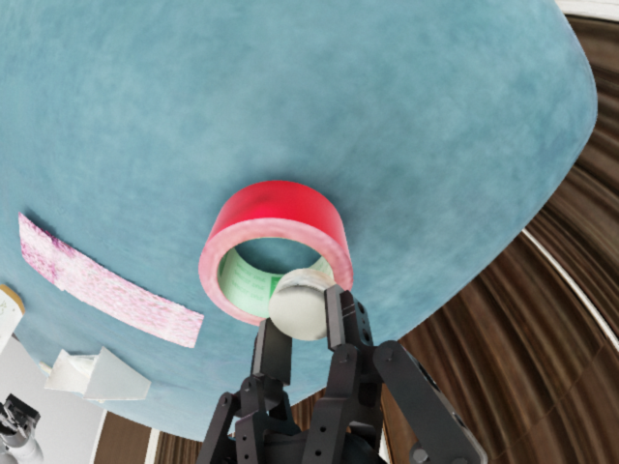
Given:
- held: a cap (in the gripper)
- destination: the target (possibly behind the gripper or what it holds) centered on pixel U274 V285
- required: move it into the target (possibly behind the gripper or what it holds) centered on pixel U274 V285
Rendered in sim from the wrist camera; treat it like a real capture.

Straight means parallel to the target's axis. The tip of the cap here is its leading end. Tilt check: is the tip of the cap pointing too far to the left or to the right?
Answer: right
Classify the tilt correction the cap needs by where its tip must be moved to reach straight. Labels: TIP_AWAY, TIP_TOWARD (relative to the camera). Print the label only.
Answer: TIP_TOWARD
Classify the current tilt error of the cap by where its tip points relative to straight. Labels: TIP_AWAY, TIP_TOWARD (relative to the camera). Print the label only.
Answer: TIP_AWAY
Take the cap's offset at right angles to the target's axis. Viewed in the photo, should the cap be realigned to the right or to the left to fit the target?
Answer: Left
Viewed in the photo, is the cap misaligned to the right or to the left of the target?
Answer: Right
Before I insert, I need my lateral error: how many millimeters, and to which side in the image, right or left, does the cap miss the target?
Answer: 21 mm, right
